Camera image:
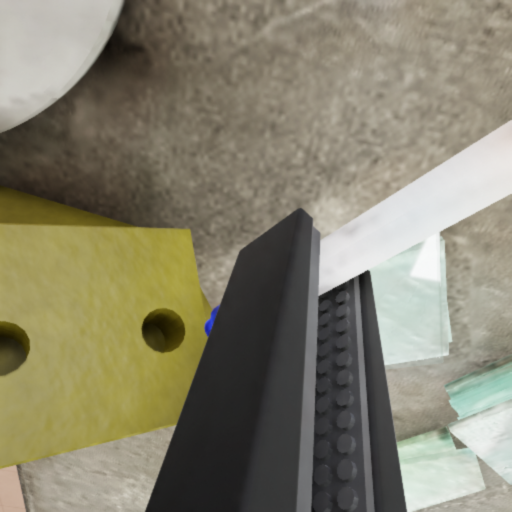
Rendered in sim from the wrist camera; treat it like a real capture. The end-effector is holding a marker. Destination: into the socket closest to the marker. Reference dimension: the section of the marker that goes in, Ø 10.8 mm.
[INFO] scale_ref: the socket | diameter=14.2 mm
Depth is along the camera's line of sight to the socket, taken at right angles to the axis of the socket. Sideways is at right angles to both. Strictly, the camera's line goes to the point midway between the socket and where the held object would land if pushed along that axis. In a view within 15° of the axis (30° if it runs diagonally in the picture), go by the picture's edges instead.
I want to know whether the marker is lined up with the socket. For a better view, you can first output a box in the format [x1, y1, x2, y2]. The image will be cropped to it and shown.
[110, 250, 280, 420]
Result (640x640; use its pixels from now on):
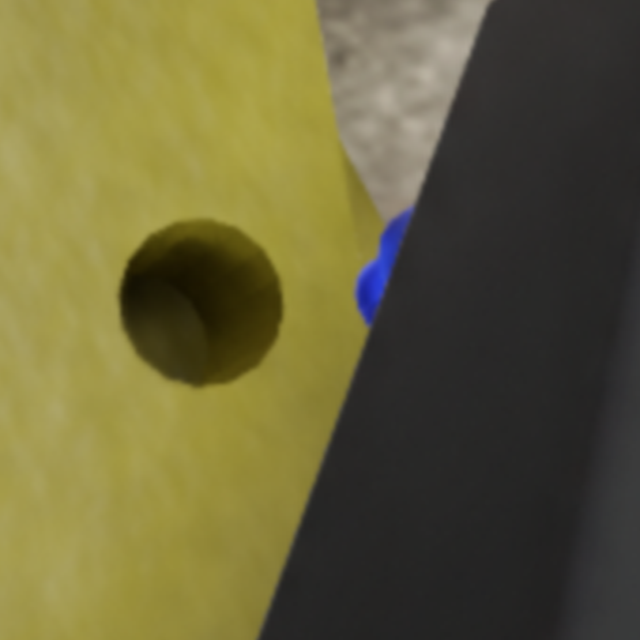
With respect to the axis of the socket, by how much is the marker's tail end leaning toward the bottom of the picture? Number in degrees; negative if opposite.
-0.4
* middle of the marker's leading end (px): [389, 301]
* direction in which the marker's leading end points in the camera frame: [-0.68, 0.47, 0.56]
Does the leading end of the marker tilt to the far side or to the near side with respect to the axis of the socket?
near side
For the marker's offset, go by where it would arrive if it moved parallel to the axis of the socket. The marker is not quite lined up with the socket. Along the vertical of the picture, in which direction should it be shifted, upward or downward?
Upward
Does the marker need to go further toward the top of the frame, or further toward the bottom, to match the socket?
Further toward the top
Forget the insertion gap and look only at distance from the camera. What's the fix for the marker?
Move it toward the camera.
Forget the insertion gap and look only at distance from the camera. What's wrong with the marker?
Too far from the camera.
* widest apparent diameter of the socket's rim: 170 px
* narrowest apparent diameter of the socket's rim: 161 px
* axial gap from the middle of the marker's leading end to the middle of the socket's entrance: 19.6 mm
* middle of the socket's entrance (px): [203, 301]
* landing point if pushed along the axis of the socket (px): [295, 351]
